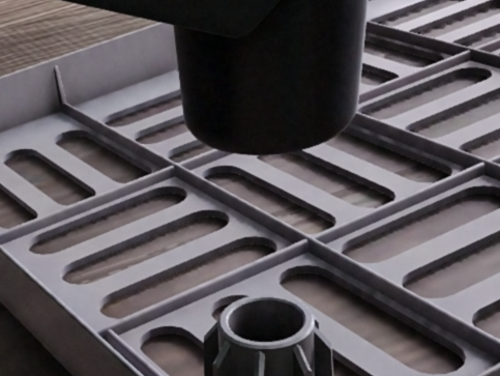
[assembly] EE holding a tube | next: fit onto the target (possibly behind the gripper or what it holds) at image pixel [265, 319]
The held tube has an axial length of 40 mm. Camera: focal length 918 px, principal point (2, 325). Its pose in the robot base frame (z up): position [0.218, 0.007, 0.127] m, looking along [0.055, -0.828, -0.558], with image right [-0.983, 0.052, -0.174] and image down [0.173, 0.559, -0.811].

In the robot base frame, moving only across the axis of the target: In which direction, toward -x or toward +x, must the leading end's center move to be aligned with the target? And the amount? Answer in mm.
1.5 mm +x
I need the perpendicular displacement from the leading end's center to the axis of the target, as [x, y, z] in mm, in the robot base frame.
[1.5, 2.3, 0.0]
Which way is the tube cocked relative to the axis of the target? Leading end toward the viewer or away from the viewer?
Away
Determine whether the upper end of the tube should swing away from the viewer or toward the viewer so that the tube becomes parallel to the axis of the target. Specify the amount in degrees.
3.1° away
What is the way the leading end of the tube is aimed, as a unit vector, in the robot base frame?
[-0.01, -0.05, -1.00]
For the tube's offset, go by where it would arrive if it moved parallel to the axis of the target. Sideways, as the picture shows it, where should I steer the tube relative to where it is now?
Further left
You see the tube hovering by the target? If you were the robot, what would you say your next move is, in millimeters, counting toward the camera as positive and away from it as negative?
+2.6 mm
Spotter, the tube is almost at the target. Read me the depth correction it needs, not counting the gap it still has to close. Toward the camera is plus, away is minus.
+2.6 mm
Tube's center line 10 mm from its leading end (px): (268, 48)
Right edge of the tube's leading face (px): (357, 112)
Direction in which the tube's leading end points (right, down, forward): [0.18, 0.78, 0.60]
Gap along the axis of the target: 31.7 mm
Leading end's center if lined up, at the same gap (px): (262, 127)
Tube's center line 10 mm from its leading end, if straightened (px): (267, 46)
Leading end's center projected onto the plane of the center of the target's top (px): (271, 309)
